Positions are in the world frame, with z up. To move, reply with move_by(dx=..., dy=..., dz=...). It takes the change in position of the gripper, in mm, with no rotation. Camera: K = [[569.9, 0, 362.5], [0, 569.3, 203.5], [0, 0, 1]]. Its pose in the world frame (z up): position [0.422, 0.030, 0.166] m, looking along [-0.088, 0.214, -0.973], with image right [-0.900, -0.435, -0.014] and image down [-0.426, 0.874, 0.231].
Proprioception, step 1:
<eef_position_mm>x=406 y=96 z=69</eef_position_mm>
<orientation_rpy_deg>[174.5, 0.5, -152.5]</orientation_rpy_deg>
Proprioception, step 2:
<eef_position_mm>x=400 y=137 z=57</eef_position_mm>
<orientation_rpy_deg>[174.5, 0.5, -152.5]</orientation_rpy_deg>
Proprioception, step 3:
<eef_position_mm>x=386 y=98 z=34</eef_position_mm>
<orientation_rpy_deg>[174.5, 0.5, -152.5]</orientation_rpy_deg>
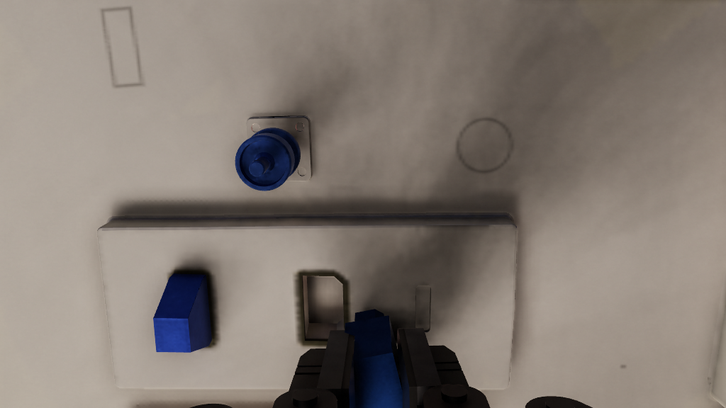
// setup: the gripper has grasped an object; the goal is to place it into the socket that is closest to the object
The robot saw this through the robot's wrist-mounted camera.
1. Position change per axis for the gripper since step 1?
x=-20 y=2 z=-35
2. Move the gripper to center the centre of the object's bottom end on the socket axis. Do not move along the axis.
move_by(dx=16, dy=0, dz=0)
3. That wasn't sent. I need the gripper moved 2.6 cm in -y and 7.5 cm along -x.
move_by(dx=-75, dy=-26, dz=0)
